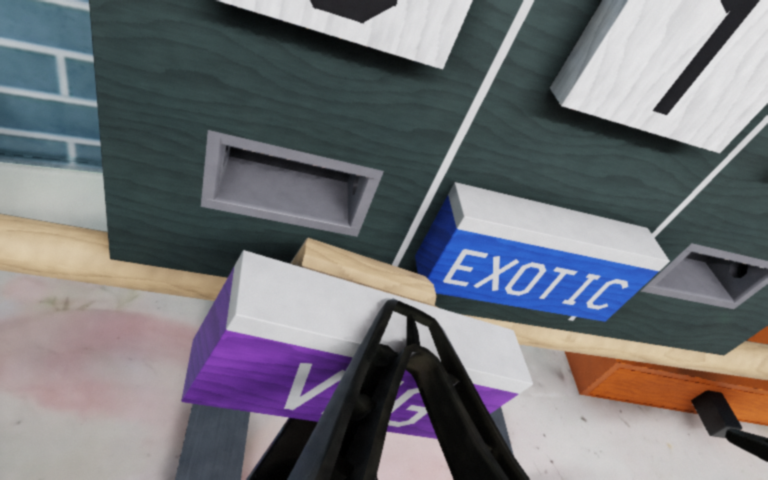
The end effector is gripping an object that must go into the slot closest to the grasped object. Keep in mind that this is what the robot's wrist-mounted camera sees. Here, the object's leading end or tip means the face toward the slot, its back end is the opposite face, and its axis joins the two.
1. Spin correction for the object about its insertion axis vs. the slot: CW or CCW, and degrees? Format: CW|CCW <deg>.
CCW 13

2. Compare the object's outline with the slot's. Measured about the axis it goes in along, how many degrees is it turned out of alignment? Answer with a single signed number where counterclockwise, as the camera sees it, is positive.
-13 degrees

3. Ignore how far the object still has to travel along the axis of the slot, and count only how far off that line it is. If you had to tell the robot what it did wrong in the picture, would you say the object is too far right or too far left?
I'd say it's too far right.

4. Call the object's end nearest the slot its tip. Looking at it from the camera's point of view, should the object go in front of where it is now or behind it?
front

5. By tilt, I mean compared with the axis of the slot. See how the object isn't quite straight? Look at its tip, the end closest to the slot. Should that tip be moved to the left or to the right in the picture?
Right

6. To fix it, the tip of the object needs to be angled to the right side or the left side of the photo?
It needs to be angled to the right side.
